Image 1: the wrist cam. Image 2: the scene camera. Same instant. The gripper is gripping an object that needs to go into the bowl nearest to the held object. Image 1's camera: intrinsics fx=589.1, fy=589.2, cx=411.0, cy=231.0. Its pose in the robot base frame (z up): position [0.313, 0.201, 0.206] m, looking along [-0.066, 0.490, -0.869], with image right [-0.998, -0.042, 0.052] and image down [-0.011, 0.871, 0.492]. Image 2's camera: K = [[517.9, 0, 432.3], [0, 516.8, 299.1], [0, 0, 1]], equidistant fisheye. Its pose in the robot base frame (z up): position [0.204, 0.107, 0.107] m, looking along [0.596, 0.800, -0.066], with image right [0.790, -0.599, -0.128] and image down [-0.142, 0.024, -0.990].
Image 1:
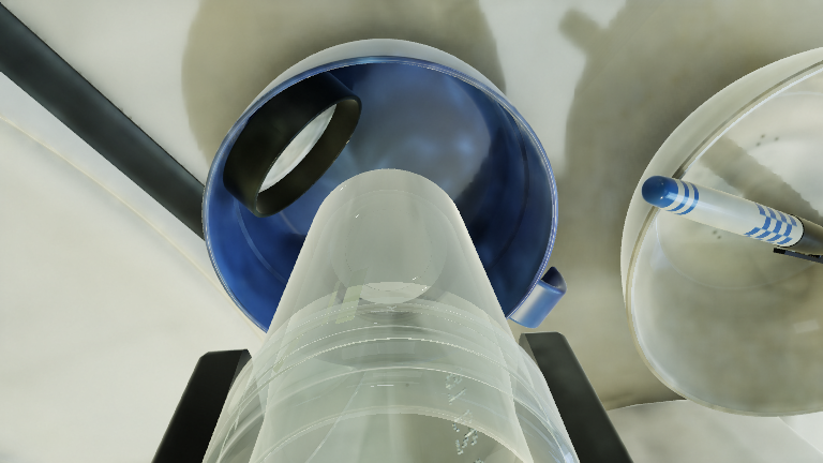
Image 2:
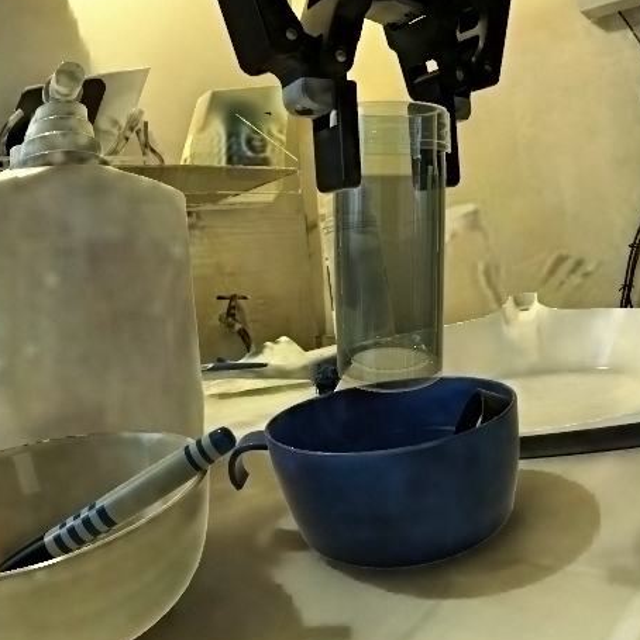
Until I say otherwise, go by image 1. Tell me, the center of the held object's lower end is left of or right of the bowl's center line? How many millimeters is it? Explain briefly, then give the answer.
Leading end at (388, 243), bowl at (383, 235)
Gap along the axis ≈ 15.9 mm
Pushed straight in, it lands at (387, 216)
Its miss has a component of 4.6 px right
Scale that way ≈ 3.33 px/mm
Offset = 4.6 / 3.33 = 1.4 mm
So: right, 1.4 mm

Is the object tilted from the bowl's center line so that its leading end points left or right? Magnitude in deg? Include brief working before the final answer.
Leading end at (388, 243)
50 mm back along its center line: (389, 326)
If it were straight, that would be at (392, 370)
The difference has a component of 2.1 px left
At about 5.08 px/mm, that's 2.1 / 5.08 = 0.4 mm
Its tail end leans asin(0.4 / 50) = 0° that way
So: 0°

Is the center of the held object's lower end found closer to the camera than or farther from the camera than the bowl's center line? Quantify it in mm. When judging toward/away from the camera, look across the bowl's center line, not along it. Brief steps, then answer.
Image 1: leading end at (388, 243), bowl at (383, 235)
Image 2: leading end at (390, 373), bowl at (389, 407)
Let g be the gap along the axis, d the offset away from image 1's camera, and s the offset to the right in image 1
s ≈ 1.4 mm
In image 1 it looks 2.1 mm out along the axis: 0.5 g + 0.87 d - 0.01 s = 2.1
In image 2 it looks 13.7 mm out along the axis: 0.97 g + 0.22 d - 0.14 s = 13.7
Solving: g = 15.8 mm, d = -6.7 mm
So: closer, 6.7 mm

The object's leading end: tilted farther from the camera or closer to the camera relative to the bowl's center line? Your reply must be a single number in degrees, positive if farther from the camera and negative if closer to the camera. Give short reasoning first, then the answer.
Leading end at (388, 243)
50 mm back along its center line: (389, 326)
If it were straight, that would be at (392, 370)
The difference has a component of 40.3 px closer to the camera
At about 3.92 px/mm, that's 40.3 / 3.92 = 10.3 mm
Its tail end leans asin(10.3 / 50) = 12° that way, so its leading end points farther from the camera
So: 12
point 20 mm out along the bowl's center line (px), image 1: (384, 272)
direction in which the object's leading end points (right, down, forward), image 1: [-0.04, -0.30, 0.95]
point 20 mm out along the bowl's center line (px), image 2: (382, 361)
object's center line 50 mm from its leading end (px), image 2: (389, 249)
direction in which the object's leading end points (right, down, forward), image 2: [-0.01, 0.98, 0.22]
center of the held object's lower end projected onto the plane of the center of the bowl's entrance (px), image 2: (395, 410)

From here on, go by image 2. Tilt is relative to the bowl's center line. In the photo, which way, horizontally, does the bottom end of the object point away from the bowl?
Left

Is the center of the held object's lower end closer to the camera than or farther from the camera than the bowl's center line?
closer

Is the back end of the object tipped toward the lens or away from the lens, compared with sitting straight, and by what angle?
Toward the lens, 10°

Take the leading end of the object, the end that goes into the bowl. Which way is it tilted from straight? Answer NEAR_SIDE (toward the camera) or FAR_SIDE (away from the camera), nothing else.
FAR_SIDE
